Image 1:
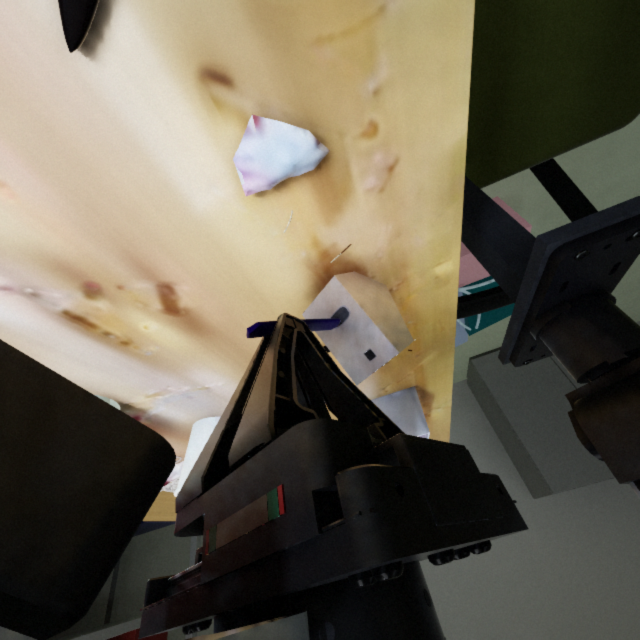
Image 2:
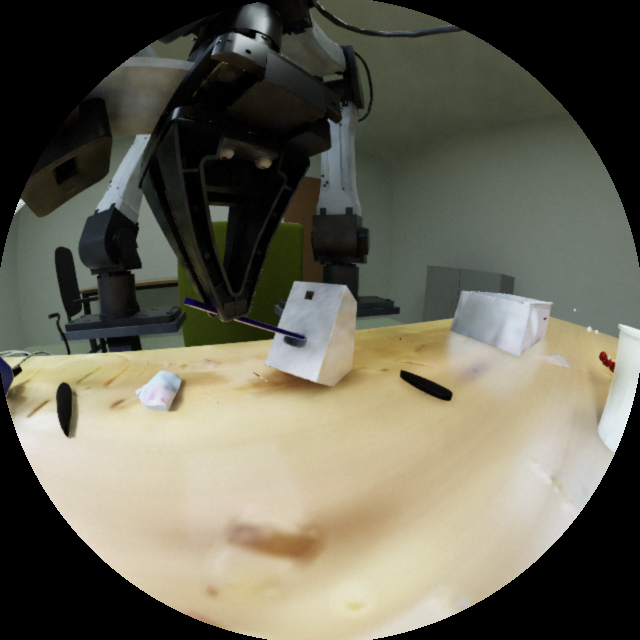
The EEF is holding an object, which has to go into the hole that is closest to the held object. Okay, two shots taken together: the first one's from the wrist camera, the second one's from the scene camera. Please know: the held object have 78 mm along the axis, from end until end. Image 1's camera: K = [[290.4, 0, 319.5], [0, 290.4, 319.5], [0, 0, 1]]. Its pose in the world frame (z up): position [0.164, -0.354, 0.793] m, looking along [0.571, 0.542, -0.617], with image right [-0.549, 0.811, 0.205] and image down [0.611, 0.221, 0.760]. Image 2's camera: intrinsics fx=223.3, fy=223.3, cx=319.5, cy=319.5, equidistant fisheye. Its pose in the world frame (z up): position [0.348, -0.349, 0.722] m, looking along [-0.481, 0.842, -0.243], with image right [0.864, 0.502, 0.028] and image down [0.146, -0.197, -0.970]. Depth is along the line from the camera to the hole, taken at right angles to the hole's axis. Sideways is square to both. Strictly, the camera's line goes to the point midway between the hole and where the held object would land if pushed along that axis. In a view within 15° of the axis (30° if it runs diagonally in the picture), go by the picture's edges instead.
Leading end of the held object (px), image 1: (337, 323)

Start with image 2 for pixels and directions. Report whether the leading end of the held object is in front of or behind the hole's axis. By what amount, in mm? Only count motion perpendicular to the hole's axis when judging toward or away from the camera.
4 mm in front

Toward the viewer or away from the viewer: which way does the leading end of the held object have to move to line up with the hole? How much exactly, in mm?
4 mm away
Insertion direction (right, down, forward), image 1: [0.58, -0.22, 0.79]
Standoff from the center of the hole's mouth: 0 mm
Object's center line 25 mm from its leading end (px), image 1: (316, 325)
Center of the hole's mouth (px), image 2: (294, 339)
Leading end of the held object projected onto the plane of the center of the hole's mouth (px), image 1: (337, 323)
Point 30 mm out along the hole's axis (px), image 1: (312, 327)

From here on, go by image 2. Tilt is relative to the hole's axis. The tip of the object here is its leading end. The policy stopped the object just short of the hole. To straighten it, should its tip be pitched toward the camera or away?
Its tip should be pitched away from the camera.

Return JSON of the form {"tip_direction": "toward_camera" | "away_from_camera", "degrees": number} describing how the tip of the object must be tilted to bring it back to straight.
{"tip_direction": "away_from_camera", "degrees": 7}
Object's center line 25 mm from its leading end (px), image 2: (272, 328)
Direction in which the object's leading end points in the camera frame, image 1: [0.56, -0.02, 0.83]
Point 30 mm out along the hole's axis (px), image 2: (266, 323)
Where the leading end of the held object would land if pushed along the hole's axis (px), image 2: (301, 337)
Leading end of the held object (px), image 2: (301, 337)
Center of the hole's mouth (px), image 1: (339, 317)
